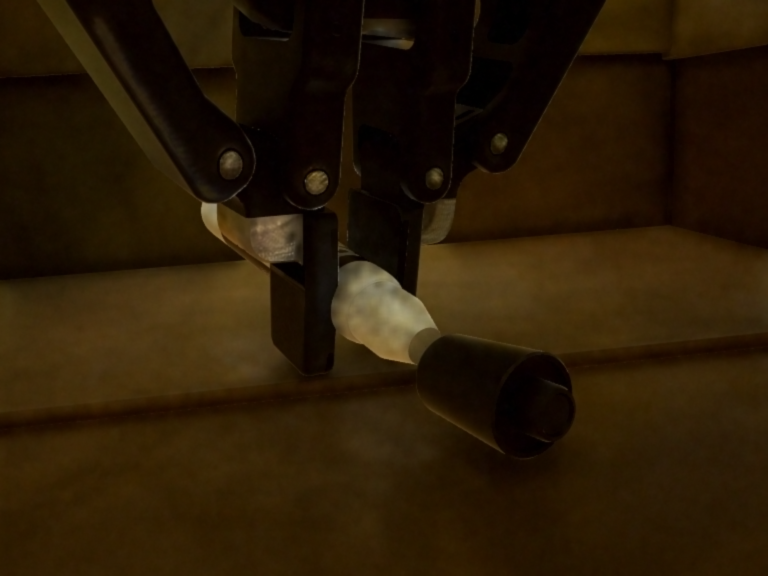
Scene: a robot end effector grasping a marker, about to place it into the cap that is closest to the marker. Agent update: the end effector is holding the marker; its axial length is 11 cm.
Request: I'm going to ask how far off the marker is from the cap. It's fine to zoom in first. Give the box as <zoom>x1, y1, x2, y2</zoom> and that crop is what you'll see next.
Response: <zoom>290, 220, 510, 440</zoom>
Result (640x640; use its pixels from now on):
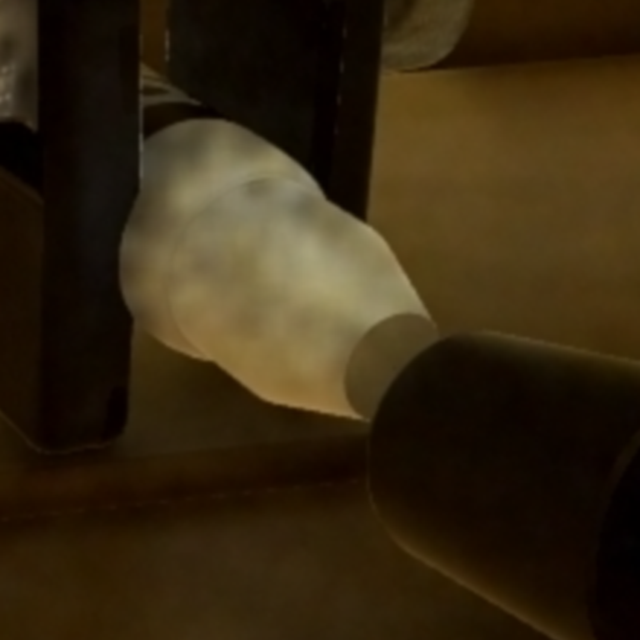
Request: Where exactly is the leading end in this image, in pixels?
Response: [394, 367]
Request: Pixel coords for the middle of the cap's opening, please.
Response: [460, 445]
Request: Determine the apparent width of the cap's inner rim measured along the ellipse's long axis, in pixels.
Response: 226 px
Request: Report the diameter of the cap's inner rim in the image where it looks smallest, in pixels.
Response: 170 px
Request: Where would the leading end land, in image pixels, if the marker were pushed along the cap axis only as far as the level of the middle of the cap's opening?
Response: [466, 393]
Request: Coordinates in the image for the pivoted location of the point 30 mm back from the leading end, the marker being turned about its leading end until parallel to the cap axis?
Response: [168, 287]
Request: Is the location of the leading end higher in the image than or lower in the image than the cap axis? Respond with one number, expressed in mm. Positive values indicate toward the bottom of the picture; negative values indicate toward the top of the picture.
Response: -3.3
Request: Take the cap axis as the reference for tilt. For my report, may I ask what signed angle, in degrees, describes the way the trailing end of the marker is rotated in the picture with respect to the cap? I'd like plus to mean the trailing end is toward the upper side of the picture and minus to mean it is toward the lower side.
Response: +10.5°
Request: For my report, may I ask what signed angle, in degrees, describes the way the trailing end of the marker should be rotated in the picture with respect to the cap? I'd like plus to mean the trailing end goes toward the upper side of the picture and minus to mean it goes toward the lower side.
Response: -10.5°
